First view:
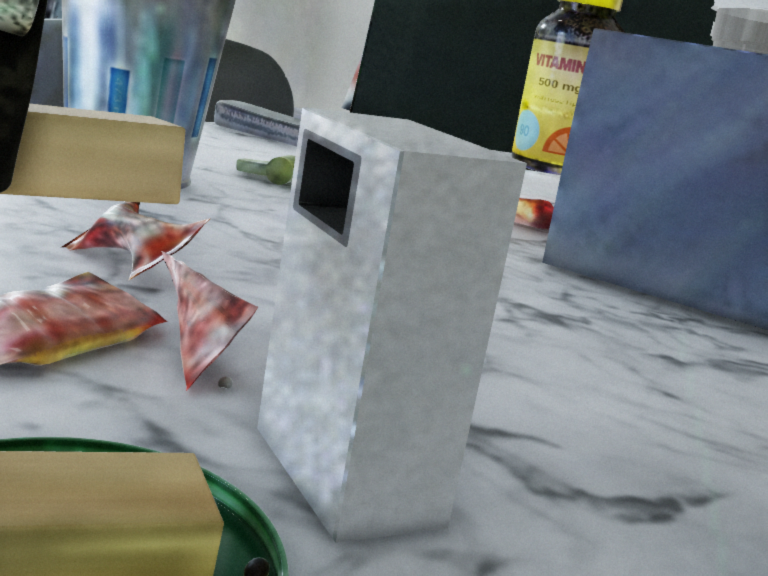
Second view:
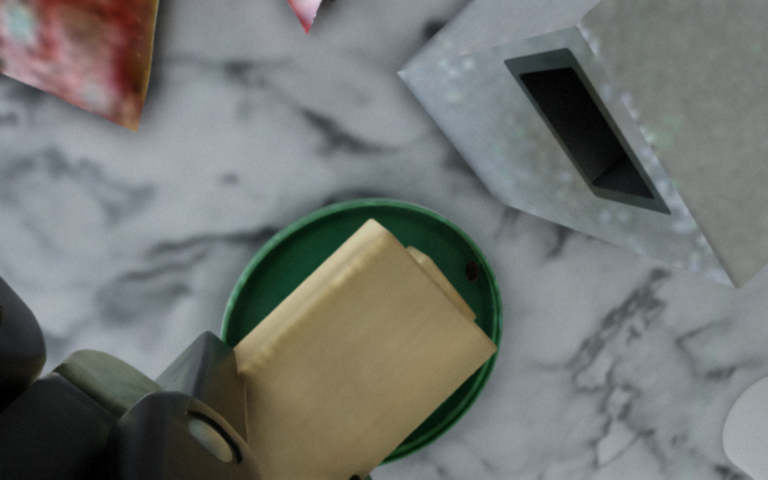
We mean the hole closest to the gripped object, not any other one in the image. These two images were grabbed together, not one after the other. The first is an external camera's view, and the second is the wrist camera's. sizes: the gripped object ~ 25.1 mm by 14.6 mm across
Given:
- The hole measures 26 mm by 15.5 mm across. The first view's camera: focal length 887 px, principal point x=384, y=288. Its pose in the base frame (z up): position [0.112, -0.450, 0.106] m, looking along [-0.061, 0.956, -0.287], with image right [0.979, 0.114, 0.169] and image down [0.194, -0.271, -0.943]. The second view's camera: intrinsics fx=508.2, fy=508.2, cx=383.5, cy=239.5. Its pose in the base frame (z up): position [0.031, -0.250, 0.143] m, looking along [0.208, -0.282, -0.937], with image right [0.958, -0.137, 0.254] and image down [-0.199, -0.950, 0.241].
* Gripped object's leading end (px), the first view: x=166, y=158
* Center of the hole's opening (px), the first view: x=324, y=184
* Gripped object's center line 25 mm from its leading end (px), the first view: x=33, y=147
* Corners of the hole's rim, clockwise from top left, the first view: x=307, y=138, x=354, y=162, x=342, y=235, x=298, y=204
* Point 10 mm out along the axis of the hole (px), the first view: x=281, y=181
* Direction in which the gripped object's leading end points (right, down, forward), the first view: [0.88, 0.01, 0.48]
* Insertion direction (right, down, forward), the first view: [0.88, 0.02, 0.47]
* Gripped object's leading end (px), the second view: x=432, y=279
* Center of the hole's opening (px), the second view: x=584, y=134
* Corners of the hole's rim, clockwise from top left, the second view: x=517, y=74, x=572, y=66, x=655, y=199, x=593, y=186
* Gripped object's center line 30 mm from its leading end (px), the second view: x=293, y=413
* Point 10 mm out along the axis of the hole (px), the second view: x=539, y=176
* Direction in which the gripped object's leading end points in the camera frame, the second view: [0.72, -0.69, 0.02]
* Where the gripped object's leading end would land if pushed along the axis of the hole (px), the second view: x=591, y=130
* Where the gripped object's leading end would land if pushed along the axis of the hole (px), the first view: x=324, y=171

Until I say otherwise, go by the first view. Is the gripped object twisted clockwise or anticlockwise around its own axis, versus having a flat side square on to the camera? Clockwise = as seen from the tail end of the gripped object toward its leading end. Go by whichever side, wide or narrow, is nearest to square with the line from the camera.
Clockwise

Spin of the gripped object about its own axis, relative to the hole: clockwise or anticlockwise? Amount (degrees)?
Anticlockwise, 5°

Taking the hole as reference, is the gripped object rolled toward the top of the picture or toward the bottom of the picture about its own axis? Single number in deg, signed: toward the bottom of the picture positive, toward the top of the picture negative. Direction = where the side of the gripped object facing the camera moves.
-5

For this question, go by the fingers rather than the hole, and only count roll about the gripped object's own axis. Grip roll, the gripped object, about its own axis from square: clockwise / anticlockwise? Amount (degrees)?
0°

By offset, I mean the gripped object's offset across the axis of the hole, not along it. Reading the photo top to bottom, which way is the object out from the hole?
Toward the top
